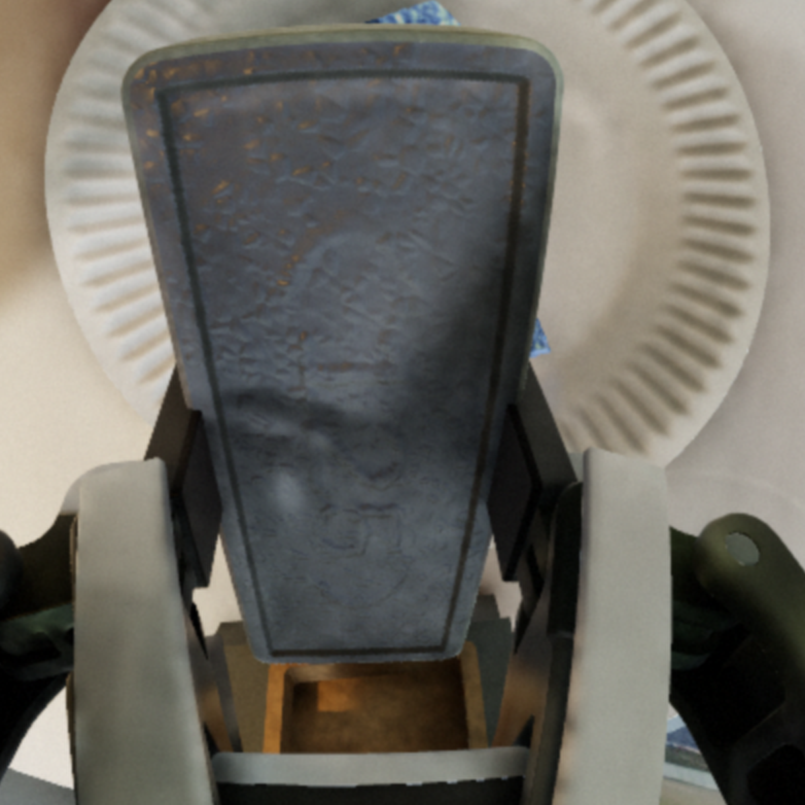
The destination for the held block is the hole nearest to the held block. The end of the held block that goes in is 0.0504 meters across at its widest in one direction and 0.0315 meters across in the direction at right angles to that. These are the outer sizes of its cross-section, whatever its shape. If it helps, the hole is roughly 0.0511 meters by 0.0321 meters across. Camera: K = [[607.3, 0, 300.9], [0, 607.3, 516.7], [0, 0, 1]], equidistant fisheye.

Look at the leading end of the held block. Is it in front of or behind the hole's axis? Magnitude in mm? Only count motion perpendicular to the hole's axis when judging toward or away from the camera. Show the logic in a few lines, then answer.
Leading end at (355, 611), hole at (372, 711)
Gap along the axis ≈ 24.3 mm
Pushed straight in, it lands at (369, 655)
Its miss has a component of 53.8 px away from the viewer
Scale that way ≈ 3.17 px/mm
Offset = 53.8 / 3.17 = 17.0 mm
So: Behind, 17.0 mm
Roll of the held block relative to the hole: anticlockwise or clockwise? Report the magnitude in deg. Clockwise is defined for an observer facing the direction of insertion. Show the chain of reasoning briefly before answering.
Across its leading end, its midline runs from (264, 613) to (446, 608)
Matched to the hole, that would run from (264, 612) to (446, 609)
So it's rolled about 1° anticlockwise
So: Anticlockwise, 1 degree
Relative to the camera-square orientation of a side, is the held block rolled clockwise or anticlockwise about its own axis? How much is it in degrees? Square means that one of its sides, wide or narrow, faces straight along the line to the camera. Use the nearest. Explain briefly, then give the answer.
Across its leading end, its midline runs from (264, 613) to (446, 608)
Square to the camera, that would run from (264, 611) to (447, 610)
So it's rolled about 1° anticlockwise
So: Anticlockwise, 1 degree
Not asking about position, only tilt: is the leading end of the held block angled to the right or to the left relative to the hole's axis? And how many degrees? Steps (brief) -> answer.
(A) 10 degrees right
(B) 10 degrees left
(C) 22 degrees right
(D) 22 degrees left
Leading end at (355, 611)
50 mm back along its center line: (354, 467)
If it were straight, that would be at (311, 475)
The difference has a component of 43.4 px to the right
At about 5.21 px/mm, that's 43.4 / 5.21 = 8.3 mm
Its tail end leans asin(8.3 / 50) = 10° that way, so its leading end points to the left
So: B
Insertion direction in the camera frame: [0.24, 0.64, 0.73]
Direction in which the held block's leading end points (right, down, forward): [0.07, 0.67, 0.74]
